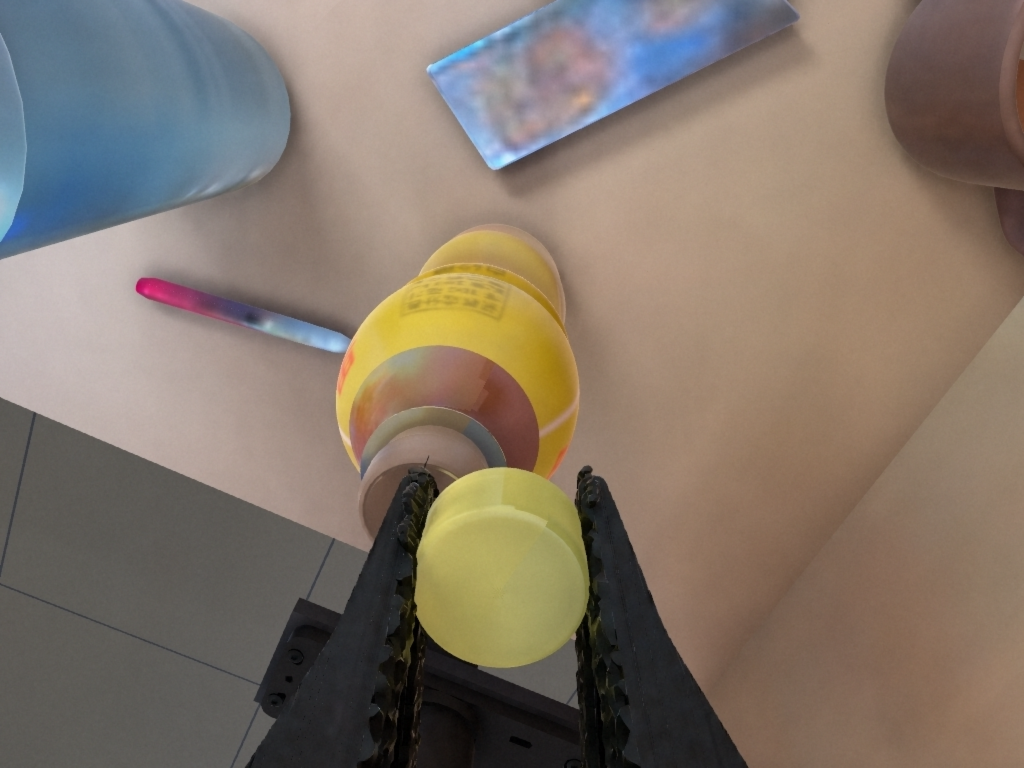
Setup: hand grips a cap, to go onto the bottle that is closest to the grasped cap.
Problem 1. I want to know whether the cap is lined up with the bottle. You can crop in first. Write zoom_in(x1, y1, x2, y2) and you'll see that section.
zoom_in(270, 258, 780, 768)
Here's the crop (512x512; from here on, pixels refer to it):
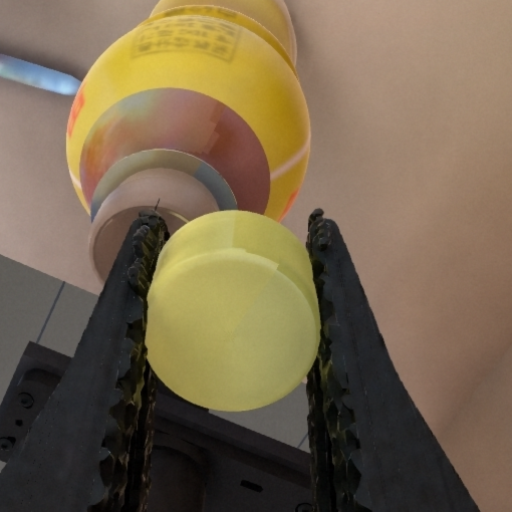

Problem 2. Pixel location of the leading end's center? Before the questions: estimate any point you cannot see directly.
(234, 286)

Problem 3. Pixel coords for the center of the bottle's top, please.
(151, 258)

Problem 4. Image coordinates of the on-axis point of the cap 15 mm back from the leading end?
(230, 330)

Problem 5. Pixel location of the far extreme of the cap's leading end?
(217, 356)

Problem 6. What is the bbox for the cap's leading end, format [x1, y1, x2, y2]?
[152, 209, 316, 358]

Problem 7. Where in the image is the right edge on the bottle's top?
(213, 271)

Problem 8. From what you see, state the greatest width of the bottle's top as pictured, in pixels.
127 px

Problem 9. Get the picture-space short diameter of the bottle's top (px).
108 px

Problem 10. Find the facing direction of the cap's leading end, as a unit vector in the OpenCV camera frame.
[0.03, -0.24, 0.97]

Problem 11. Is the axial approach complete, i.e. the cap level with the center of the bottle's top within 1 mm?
No

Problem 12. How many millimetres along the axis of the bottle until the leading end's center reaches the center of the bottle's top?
7.1 mm

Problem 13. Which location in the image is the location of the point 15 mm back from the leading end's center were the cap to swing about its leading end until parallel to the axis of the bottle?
(229, 339)

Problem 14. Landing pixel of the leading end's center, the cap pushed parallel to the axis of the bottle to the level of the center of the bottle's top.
(236, 264)

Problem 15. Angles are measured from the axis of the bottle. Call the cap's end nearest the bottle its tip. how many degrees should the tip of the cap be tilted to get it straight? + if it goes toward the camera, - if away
+7°
